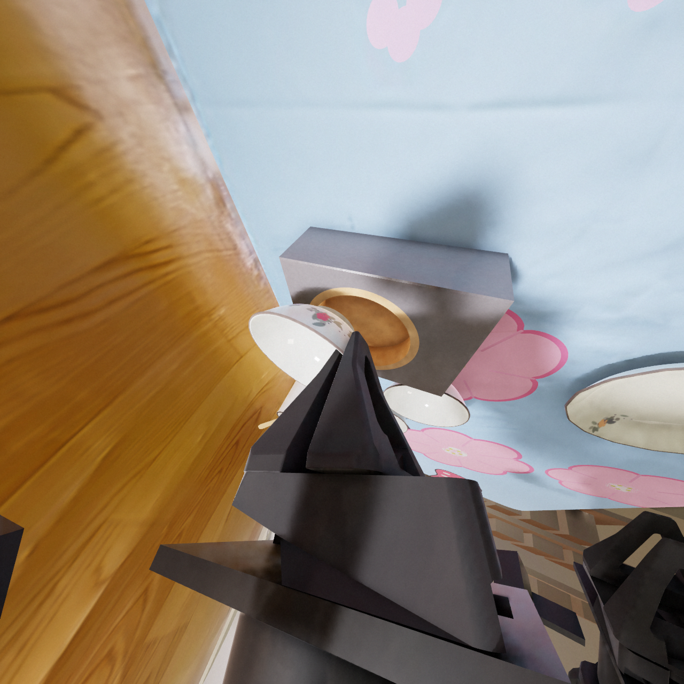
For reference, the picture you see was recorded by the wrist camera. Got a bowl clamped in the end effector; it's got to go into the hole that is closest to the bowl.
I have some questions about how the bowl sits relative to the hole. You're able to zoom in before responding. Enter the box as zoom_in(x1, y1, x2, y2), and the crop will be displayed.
zoom_in(180, 100, 460, 380)
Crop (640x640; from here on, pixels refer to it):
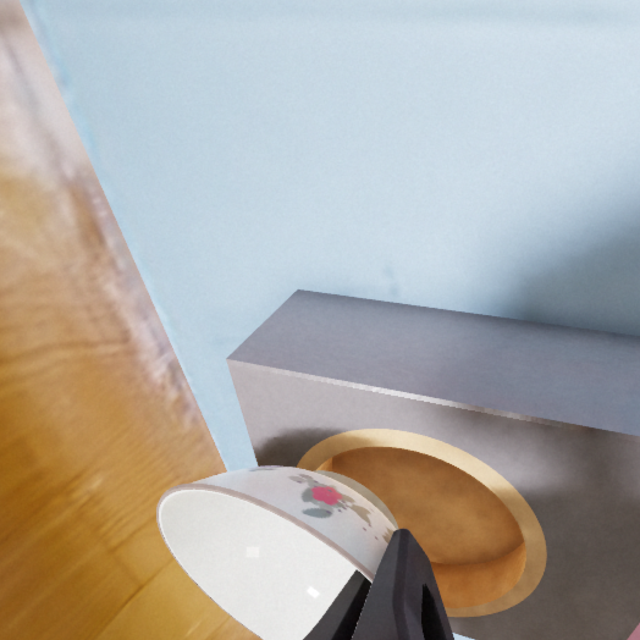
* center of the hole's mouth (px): (409,539)
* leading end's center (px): (346,517)
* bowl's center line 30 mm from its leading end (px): (298,585)
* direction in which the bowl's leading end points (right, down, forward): [0.46, -0.73, 0.51]
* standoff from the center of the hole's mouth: 6 mm
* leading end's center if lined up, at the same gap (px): (403,550)
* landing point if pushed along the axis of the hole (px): (352,505)

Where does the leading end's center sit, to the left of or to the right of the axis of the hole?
left

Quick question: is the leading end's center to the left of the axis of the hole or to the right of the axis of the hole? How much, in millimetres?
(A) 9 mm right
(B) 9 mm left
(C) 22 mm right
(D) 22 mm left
D

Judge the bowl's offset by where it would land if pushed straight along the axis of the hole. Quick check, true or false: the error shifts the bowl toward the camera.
True

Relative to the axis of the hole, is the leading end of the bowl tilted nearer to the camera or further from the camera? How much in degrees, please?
nearer, 3.2 degrees

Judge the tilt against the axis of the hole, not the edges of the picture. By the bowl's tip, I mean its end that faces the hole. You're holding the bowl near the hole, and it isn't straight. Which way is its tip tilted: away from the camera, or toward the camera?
toward

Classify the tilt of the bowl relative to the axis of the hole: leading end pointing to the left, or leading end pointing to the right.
right

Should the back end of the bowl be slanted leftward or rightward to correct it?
It should be slanted rightward.
